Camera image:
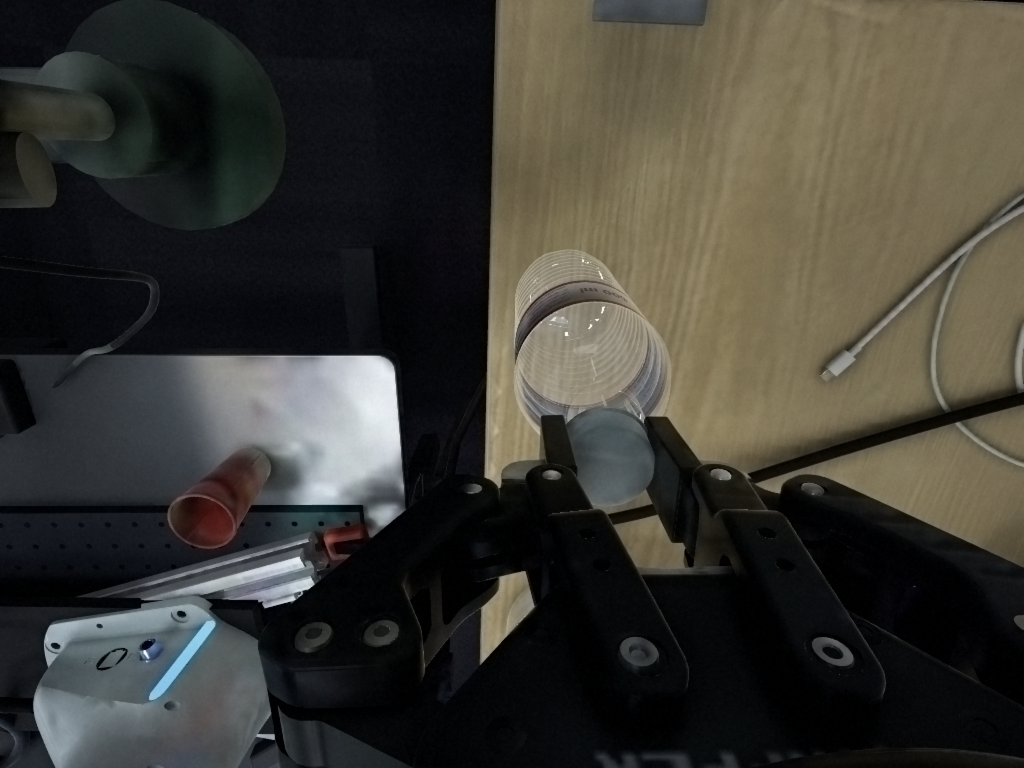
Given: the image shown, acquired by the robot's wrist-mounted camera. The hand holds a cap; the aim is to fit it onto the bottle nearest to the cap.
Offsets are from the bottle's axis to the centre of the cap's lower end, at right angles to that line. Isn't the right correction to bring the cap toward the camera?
No
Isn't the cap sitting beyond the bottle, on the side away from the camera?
No
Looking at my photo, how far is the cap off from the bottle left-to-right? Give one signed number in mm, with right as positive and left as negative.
-3.4 mm
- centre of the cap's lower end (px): (603, 448)
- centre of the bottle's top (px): (610, 435)
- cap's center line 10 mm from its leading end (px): (608, 465)
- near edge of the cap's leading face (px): (590, 408)
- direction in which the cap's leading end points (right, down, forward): [0.00, -0.39, 0.92]
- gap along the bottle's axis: 10.5 mm
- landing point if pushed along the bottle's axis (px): (598, 432)
